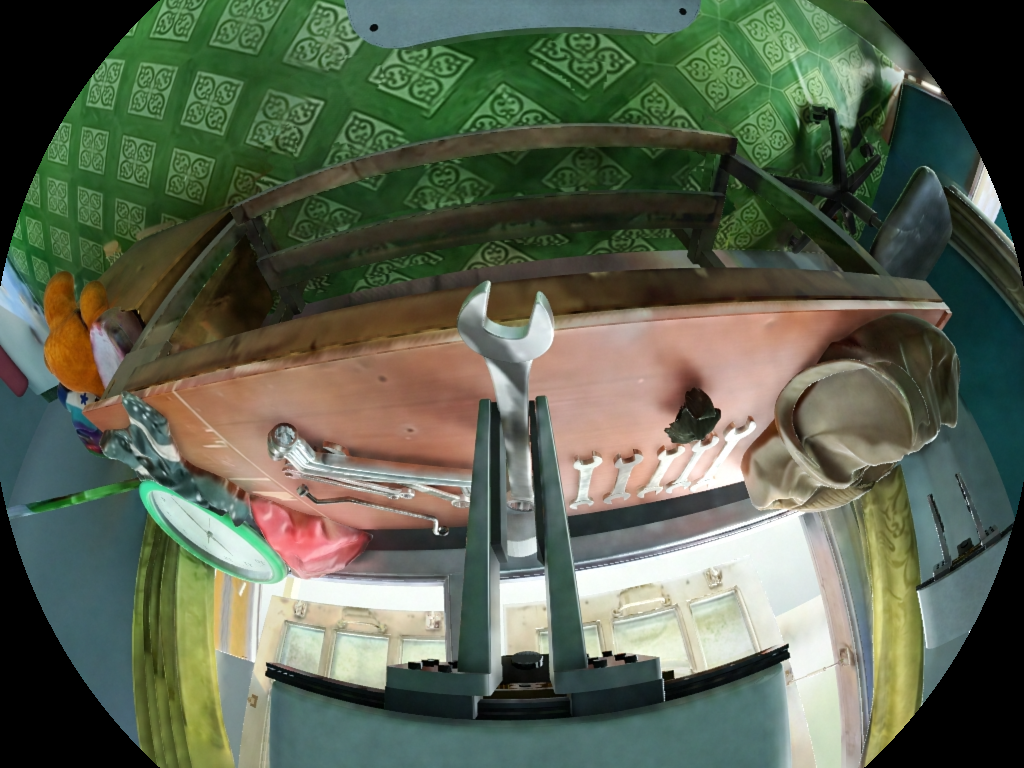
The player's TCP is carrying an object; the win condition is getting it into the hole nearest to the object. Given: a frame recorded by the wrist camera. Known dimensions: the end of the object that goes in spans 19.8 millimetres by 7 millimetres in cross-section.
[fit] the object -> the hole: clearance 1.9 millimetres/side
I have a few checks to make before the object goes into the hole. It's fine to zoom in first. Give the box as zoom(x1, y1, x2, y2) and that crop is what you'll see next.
zoom(500, 460, 600, 560)
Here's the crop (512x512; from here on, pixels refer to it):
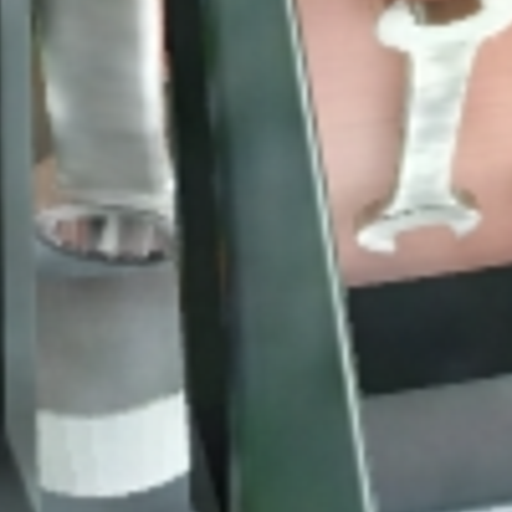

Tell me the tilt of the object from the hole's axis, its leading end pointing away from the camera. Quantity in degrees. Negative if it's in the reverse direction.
-1

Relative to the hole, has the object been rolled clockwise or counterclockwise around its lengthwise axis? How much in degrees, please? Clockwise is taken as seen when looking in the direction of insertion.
Clockwise, 12°

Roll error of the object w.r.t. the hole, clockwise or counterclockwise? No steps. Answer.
Clockwise

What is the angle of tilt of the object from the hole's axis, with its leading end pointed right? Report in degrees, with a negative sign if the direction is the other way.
0

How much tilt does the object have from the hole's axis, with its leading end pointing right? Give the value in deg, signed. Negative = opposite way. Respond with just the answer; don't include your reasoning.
0

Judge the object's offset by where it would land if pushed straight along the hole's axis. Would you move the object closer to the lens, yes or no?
No

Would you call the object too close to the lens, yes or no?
Yes

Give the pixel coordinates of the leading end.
(118, 239)

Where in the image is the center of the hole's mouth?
(83, 234)

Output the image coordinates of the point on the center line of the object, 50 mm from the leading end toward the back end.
(100, 54)

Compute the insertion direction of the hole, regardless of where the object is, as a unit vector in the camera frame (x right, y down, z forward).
[0.05, 0.63, 0.78]

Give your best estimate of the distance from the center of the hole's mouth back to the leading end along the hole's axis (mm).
5 mm

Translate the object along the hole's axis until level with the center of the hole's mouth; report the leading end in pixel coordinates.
(119, 251)

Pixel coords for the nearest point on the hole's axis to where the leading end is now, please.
(81, 221)

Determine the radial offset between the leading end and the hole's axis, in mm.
5 mm

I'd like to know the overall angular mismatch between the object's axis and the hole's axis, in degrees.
1°
